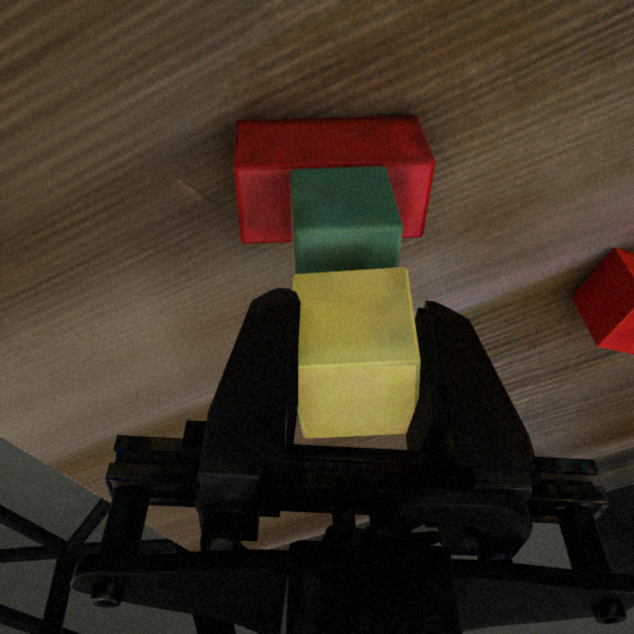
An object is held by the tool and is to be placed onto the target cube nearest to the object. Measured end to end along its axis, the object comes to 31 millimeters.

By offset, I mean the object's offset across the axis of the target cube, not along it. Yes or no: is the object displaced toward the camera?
No
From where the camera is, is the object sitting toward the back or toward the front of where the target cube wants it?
back
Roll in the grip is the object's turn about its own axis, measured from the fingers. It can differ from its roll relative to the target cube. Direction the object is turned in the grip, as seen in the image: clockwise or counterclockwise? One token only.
counterclockwise
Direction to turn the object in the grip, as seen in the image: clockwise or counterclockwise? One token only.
clockwise
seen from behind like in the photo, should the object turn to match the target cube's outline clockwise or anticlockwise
clockwise
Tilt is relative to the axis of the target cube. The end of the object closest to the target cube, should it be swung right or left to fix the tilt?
It should be swung left.
